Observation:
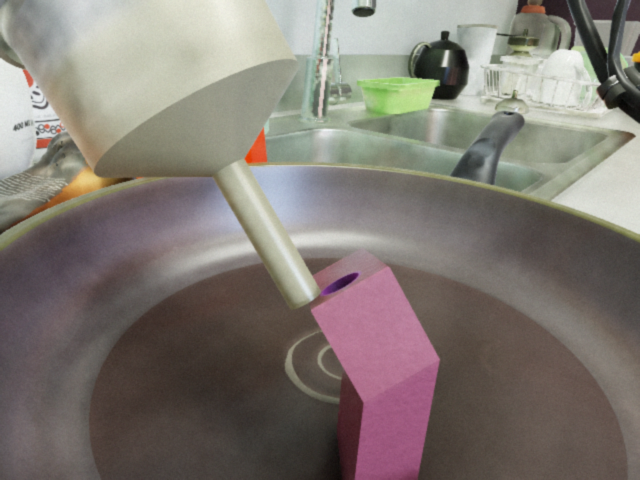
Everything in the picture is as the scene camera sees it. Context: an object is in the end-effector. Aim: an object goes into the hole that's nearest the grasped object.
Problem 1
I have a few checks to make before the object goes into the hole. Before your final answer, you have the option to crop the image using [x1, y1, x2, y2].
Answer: [230, 190, 410, 370]
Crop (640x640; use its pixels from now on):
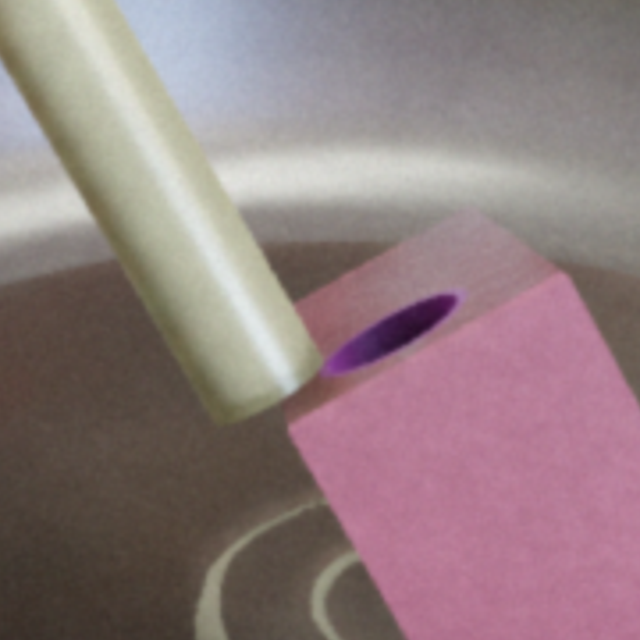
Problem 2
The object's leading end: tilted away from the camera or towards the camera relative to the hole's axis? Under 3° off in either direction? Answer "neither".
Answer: neither
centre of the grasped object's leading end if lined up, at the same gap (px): [389, 325]
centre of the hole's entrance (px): [392, 332]
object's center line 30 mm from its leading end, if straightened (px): [79, 61]
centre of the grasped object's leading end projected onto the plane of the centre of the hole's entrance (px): [272, 397]
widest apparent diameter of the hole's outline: 149 px
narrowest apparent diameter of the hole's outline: 33 px
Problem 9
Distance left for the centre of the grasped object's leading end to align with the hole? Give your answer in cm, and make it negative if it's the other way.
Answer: -1.08
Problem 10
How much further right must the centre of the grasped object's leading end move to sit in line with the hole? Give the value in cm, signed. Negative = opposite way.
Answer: +1.08
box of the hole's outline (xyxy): [328, 294, 458, 372]
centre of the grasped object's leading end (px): [269, 390]
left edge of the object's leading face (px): [214, 422]
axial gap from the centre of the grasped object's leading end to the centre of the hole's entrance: 0.06 cm
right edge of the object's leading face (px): [323, 359]
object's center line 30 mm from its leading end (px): [77, 63]
